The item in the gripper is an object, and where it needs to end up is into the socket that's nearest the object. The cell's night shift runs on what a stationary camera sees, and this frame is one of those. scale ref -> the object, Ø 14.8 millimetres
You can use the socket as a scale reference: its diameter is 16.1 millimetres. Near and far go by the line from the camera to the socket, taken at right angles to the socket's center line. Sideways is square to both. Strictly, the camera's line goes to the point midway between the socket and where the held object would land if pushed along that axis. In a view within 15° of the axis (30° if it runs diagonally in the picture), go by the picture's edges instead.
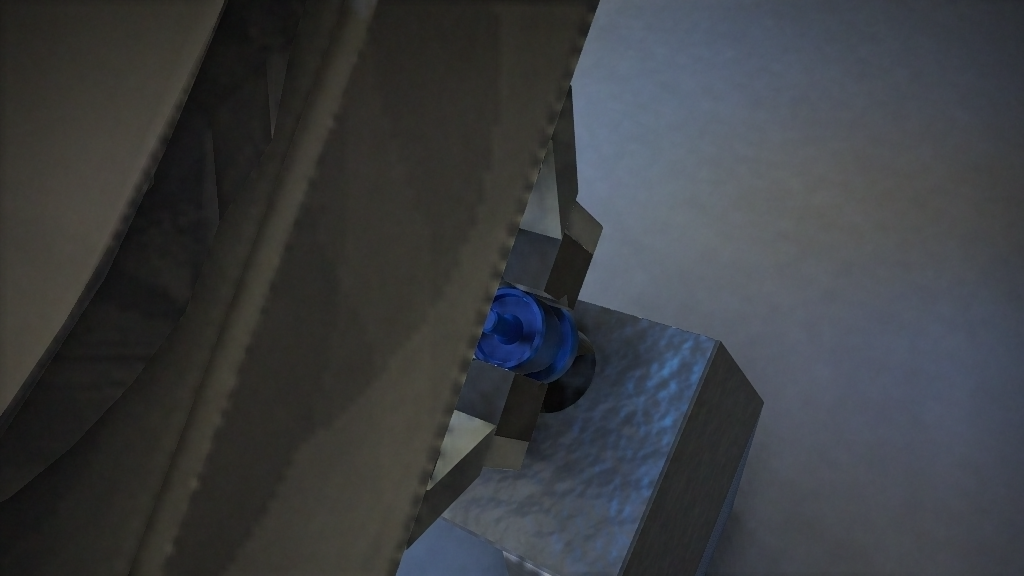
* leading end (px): (539,342)
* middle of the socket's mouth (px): (552,368)
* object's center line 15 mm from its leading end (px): (506,327)
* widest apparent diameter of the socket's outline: 93 px
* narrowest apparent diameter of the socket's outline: 77 px
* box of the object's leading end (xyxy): [501, 301, 579, 385]
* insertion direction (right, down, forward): [0.45, 0.42, 0.79]
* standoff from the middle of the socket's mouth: 3.3 mm
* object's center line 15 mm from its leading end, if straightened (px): (500,307)
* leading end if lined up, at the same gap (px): (545,362)

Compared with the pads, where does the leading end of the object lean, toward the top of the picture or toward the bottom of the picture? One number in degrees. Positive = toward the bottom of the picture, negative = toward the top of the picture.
0

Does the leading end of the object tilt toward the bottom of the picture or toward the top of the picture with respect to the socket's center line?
up

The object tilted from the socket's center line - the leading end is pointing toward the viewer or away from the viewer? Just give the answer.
away

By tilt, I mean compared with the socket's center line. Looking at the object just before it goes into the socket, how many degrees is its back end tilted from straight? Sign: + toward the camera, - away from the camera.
+12°

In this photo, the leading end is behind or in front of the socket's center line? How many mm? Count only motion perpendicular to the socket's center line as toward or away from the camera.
behind, 3.5 mm

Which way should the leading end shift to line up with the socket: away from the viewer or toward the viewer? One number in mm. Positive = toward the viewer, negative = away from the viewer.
3.5
